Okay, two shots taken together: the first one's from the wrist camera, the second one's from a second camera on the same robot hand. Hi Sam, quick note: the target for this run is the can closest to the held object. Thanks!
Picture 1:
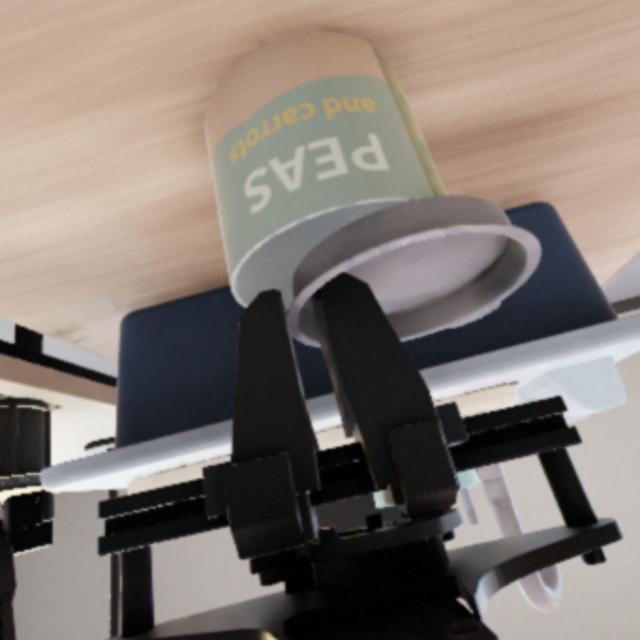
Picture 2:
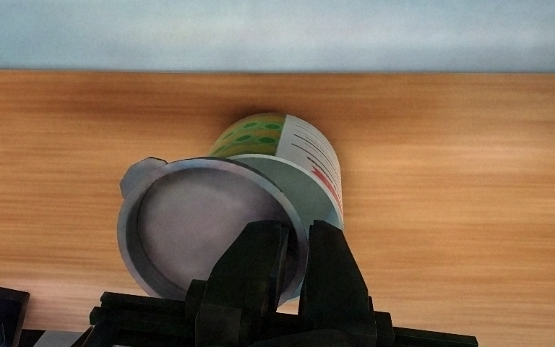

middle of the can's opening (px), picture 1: (346, 270)
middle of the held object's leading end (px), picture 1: (398, 267)
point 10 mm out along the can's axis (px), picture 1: (356, 303)
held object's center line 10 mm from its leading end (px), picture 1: (409, 299)
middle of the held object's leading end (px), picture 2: (218, 232)
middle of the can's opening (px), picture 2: (257, 234)
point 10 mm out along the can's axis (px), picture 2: (253, 249)
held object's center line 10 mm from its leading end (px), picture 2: (211, 247)
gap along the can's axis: 0.23 cm
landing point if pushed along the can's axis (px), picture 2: (219, 229)
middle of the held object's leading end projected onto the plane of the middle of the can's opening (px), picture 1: (396, 259)

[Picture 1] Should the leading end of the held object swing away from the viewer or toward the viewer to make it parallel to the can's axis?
toward

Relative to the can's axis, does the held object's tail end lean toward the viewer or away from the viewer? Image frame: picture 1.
toward

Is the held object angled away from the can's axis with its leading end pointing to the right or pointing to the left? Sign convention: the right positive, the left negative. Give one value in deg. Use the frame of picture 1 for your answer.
0

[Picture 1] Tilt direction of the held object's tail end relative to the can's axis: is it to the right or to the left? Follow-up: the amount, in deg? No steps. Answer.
0°
